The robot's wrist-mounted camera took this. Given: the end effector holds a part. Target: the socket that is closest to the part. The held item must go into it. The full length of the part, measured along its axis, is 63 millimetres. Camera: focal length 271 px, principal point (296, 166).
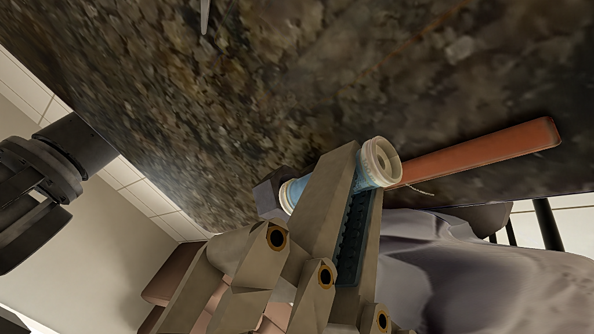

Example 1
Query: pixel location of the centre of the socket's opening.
(292, 190)
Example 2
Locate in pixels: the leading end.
(292, 199)
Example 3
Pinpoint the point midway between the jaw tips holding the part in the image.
(350, 169)
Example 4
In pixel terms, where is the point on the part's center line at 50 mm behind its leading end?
(366, 168)
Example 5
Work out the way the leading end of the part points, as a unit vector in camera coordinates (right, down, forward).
[-0.64, 0.34, 0.68]
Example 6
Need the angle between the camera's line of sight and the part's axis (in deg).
43 degrees
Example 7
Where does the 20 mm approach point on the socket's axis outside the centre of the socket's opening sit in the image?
(314, 180)
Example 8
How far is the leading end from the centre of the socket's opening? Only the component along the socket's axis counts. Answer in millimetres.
11.8 mm
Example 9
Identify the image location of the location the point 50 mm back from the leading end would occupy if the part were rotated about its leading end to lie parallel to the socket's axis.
(366, 167)
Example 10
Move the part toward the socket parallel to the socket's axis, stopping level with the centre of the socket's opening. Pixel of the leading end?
(280, 204)
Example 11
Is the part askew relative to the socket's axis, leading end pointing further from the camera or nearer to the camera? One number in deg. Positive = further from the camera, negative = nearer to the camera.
0
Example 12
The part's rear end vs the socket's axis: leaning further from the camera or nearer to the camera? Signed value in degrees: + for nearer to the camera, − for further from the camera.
0
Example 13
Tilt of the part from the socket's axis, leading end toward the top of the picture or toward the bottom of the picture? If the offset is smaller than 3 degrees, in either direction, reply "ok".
ok
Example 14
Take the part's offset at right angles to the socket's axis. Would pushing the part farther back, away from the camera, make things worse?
No
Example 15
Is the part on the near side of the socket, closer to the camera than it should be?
Yes
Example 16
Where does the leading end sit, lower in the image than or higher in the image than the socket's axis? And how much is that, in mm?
lower, 4.6 mm
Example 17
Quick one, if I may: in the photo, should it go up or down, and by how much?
Up, 4.6 mm
